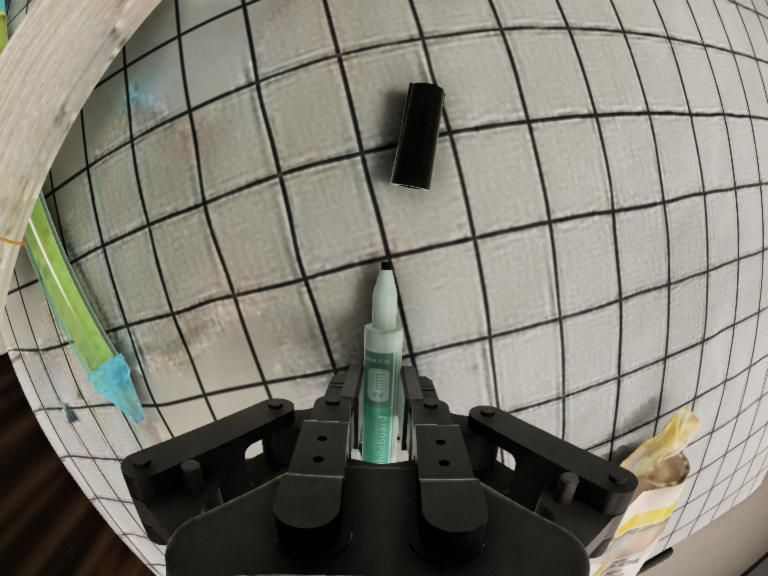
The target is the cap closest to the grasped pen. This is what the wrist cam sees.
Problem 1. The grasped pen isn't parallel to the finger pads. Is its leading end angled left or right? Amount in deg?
0°
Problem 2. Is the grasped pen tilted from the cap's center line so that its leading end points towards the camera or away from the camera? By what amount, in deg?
away, 4°
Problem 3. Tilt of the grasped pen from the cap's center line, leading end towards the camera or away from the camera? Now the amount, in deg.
away, 4°
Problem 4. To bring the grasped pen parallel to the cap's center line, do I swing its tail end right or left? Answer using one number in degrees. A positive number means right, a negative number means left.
-8
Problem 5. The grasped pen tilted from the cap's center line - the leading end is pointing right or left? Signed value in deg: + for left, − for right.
+8
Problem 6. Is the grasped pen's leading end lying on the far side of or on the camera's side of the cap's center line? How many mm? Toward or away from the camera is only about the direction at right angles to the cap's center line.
Can't tell exactly from this view: probably between 13.0 mm to the camera's side and 13.0 mm to the far side. A closer look or another angle would help.
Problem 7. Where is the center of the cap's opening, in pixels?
[410, 187]
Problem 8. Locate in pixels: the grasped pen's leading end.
[386, 261]
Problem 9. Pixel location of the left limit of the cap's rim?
[397, 184]
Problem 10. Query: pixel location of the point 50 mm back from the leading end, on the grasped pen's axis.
[382, 376]
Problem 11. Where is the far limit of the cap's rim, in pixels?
[409, 187]
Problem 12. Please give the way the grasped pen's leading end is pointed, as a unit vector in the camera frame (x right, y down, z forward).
[0.04, -0.99, -0.16]
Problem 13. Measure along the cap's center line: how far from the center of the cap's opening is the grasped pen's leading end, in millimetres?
31.0 mm
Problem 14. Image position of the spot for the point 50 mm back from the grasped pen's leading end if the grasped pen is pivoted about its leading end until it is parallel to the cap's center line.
[367, 371]
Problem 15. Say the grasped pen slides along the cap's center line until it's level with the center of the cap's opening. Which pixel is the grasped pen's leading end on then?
[399, 185]
